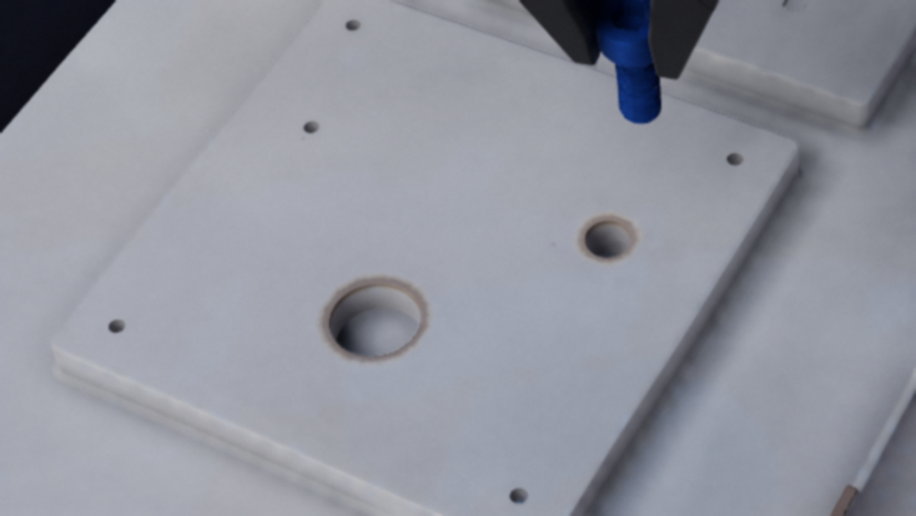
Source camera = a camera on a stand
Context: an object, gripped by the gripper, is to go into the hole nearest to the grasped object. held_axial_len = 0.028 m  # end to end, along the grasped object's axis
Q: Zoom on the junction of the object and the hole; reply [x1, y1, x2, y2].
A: [460, 0, 840, 380]
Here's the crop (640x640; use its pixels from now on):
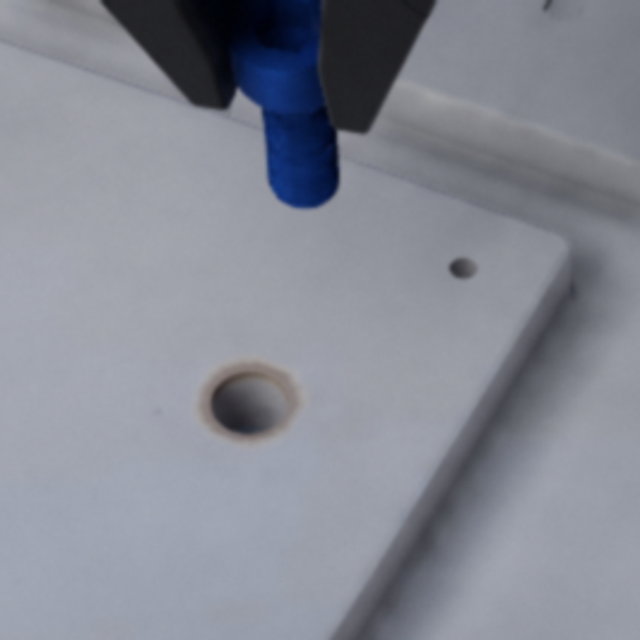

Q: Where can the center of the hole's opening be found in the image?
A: [249, 401]

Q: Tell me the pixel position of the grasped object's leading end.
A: [304, 180]

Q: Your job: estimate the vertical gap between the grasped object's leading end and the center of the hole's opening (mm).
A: 36.8

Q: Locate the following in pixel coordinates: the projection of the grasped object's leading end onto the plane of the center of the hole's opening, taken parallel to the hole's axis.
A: [311, 393]

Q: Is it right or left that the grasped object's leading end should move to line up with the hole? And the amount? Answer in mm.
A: 7.3 mm left

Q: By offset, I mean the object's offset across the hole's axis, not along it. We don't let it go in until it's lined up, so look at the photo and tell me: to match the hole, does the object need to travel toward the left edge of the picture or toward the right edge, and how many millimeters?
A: Toward the left edge, 7.3 mm

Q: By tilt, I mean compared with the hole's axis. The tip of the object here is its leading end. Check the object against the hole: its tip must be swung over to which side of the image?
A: Left

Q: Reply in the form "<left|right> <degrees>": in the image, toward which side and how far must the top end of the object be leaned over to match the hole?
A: right 2.8

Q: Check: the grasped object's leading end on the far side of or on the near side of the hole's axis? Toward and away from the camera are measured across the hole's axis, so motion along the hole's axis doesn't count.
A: Far side

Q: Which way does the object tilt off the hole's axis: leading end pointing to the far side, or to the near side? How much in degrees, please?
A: 6.1° to the far side

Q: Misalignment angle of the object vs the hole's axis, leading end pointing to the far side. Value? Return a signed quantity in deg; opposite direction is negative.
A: +6.1
